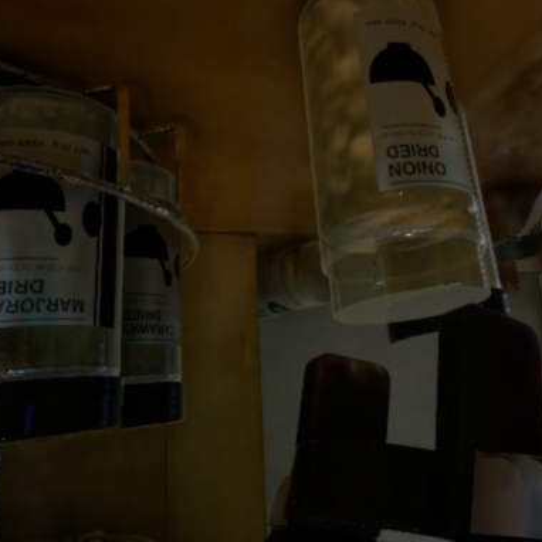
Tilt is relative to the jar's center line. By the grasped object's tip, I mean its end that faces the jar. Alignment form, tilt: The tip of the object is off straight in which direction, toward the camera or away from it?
The tip is off straight by 13° away from the camera.
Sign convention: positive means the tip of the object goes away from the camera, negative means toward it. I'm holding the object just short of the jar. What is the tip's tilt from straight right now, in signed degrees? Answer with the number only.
13
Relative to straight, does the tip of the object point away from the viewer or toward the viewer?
away
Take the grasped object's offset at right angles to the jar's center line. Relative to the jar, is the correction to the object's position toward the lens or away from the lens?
Away from the lens
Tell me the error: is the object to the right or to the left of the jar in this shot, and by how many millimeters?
To the left, 6.7 millimeters
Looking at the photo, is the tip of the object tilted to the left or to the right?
To the right.
